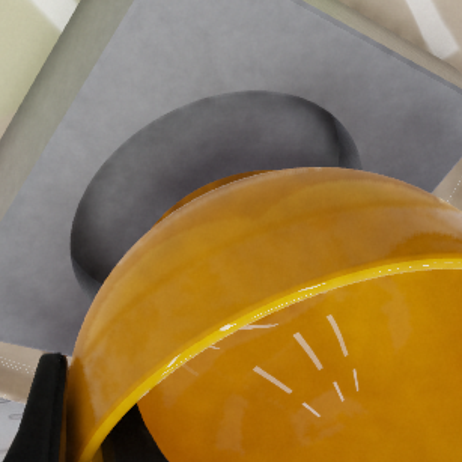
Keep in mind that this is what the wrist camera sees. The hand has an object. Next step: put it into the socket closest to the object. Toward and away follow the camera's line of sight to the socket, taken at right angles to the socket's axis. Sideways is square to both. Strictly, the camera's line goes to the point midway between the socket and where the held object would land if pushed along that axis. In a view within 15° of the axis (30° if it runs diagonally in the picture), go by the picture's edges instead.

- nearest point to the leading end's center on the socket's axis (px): [242, 262]
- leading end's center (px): [236, 247]
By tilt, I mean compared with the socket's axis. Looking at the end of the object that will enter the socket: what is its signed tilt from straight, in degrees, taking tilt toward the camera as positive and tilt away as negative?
5.5°
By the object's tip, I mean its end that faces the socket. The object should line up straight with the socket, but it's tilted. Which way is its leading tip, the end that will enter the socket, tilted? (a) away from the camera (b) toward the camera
b
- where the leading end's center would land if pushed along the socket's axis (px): [216, 209]
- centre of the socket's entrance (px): [222, 225]
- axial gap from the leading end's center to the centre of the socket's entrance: 16.0 mm
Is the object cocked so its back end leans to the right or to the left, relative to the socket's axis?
left
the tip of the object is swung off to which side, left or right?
right
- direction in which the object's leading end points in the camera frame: [-0.29, -0.68, 0.67]
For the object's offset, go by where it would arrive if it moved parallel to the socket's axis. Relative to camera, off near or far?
Near
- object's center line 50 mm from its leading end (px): [311, 409]
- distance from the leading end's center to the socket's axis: 6.1 mm
